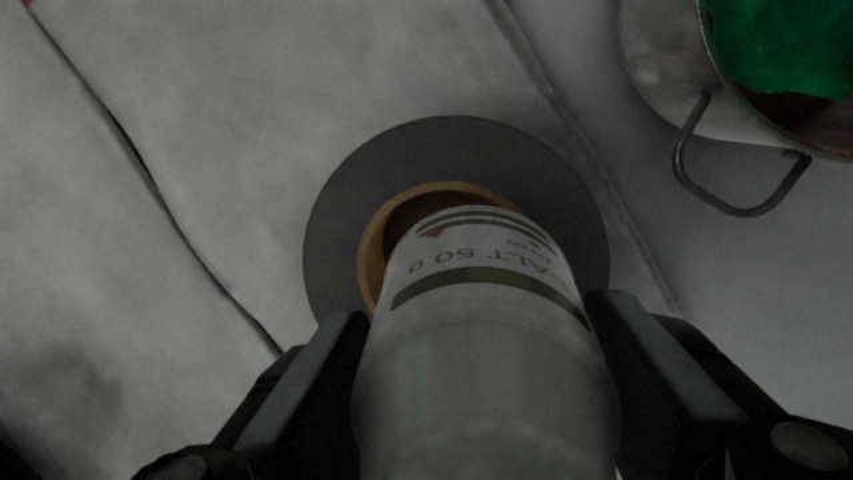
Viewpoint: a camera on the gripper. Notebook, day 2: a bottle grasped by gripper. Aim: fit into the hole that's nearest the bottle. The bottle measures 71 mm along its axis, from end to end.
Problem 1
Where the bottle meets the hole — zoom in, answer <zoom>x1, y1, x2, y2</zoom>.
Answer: <zoom>270, 60, 690, 480</zoom>
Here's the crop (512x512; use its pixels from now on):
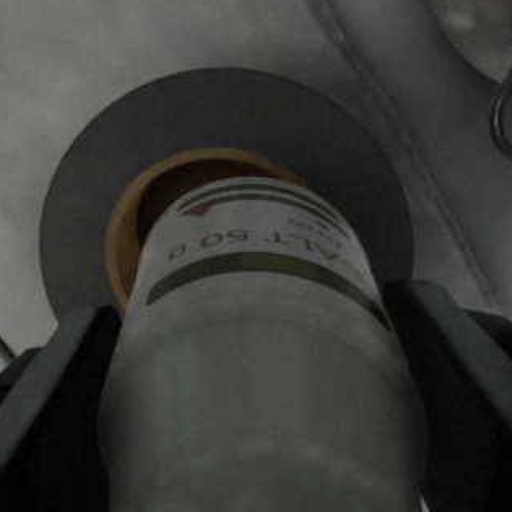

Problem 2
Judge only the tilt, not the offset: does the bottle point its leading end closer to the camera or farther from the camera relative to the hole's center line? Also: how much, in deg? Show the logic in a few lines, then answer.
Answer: If it were straight, the bottle would be seen about 20° from end-on
It's seen about 23° from end-on
Its rear end leans 23 - 20 = 3° farther from the camera, so its leading end points closer to the camera
So: closer, 3°

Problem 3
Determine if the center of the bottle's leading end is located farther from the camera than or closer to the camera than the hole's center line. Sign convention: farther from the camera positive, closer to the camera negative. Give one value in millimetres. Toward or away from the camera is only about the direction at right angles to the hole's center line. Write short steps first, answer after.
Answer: Leading end at (252, 283), hole at (220, 260)
Gap along the axis ≈ 21.1 mm
Pushed straight in, it lands at (252, 252)
Its miss has a component of 9.9 px closer to the camera
Scale that way ≈ 4.06 px/mm
Offset = 9.9 / 4.06 = 2.4 mm
So: -2.4

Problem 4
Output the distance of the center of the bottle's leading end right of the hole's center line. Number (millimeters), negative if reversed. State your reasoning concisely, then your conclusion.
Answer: Leading end at (252, 283), hole at (220, 260)
Gap along the axis ≈ 21.1 mm
Pushed straight in, it lands at (252, 252)
Its miss has a component of 30.8 px right
Scale that way ≈ 4.25 px/mm
Offset = 30.8 / 4.25 = 7.2 mm
So: 7.2

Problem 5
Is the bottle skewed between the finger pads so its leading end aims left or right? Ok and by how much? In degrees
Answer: 0°

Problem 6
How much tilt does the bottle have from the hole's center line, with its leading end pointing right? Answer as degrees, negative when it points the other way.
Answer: -1

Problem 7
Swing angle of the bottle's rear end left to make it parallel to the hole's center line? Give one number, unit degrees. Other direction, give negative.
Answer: 1
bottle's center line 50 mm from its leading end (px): (260, 446)
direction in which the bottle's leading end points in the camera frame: [0.08, -0.28, 0.96]
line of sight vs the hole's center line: 18°
